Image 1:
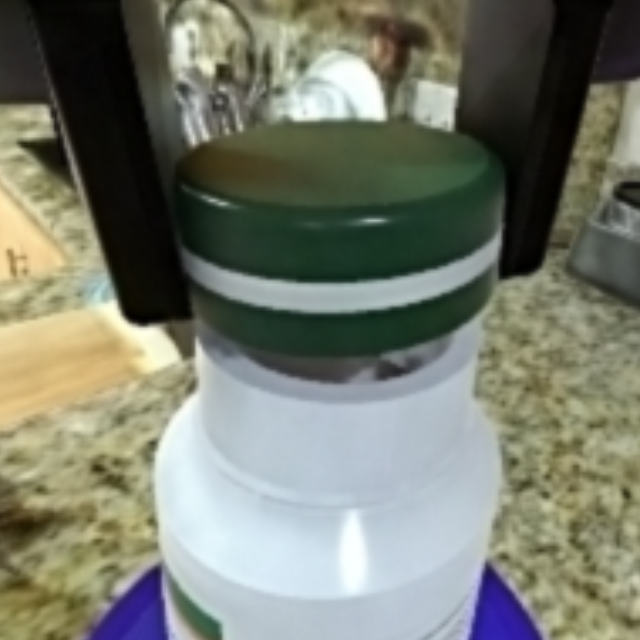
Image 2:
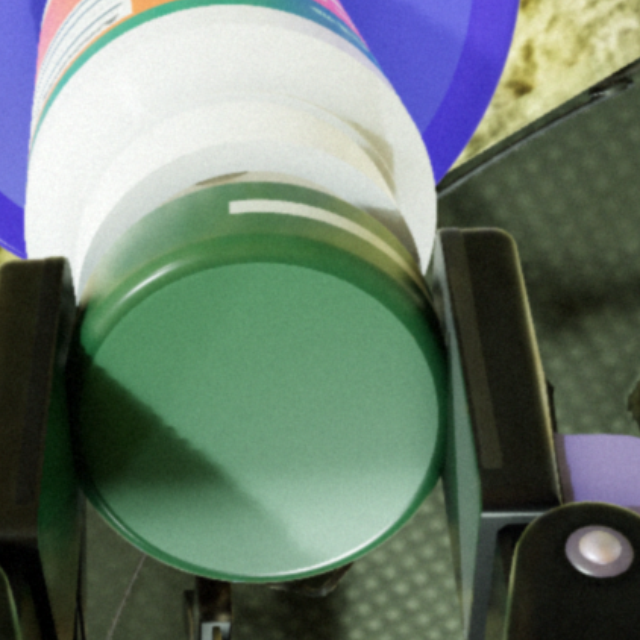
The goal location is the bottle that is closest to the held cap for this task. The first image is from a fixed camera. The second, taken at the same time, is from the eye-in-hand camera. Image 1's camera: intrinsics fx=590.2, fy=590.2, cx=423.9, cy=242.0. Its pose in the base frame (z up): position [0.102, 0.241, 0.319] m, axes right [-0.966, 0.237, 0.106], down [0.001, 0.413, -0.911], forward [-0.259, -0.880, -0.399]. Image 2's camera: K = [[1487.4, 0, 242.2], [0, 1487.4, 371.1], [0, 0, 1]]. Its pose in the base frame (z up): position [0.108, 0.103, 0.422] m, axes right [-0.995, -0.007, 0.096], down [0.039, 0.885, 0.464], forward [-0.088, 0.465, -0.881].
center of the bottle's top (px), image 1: [343, 312]
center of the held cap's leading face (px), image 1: [345, 268]
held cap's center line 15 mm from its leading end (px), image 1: [341, 153]
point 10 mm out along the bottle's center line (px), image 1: [347, 245]
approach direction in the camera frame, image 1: [-0.11, 0.91, 0.40]
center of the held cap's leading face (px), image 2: [255, 354]
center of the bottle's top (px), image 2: [251, 306]
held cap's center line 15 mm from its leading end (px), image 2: [259, 426]
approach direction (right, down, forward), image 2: [-0.10, -0.46, 0.88]
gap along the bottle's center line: 7.6 mm
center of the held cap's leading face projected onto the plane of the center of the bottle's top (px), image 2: [248, 322]
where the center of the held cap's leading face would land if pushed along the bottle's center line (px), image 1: [342, 319]
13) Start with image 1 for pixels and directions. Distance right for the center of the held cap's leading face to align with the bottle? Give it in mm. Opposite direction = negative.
0.0
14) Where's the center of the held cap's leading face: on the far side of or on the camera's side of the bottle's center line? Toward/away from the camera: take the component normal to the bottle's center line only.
camera's side
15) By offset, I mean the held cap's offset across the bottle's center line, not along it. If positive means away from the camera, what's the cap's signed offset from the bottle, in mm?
-1.9 mm
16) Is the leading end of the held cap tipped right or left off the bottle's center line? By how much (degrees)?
right, 5°
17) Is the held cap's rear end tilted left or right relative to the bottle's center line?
left
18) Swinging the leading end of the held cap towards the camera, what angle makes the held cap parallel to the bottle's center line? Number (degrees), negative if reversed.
1
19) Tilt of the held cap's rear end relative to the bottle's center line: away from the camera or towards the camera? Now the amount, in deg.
towards, 1°
